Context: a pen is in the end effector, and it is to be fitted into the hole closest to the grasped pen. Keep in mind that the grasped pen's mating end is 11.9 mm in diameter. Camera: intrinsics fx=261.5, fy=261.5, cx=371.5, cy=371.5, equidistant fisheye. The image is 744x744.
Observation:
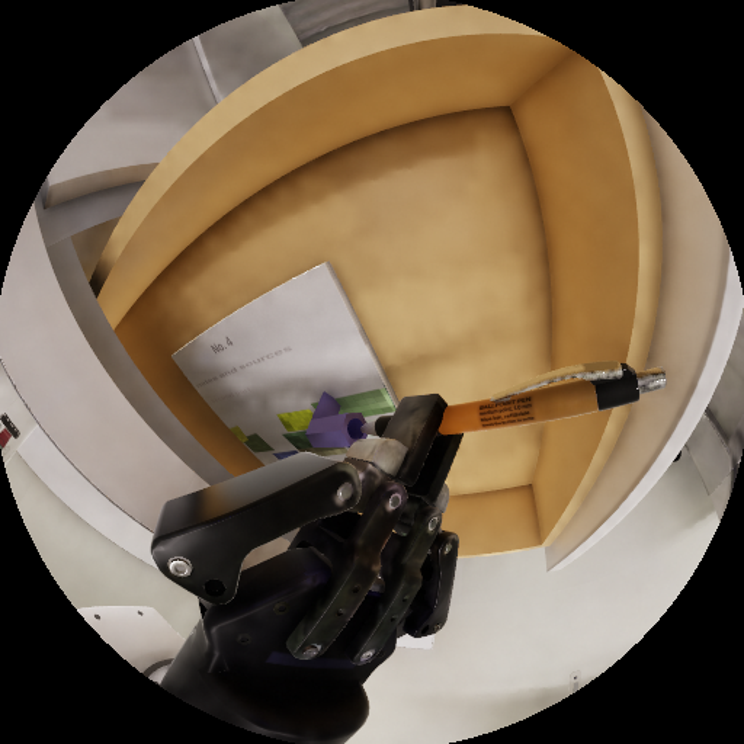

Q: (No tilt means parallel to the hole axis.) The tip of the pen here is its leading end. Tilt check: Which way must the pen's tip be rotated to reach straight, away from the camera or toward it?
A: The tip must be rotated 4° toward the camera.
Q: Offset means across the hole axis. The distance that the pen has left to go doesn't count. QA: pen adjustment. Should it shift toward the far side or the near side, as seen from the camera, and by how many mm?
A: Far side, 2.8 mm
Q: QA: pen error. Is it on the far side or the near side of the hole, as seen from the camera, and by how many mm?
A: Near side, 2.8 mm
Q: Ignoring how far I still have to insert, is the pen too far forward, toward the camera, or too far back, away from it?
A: It's too far forward.
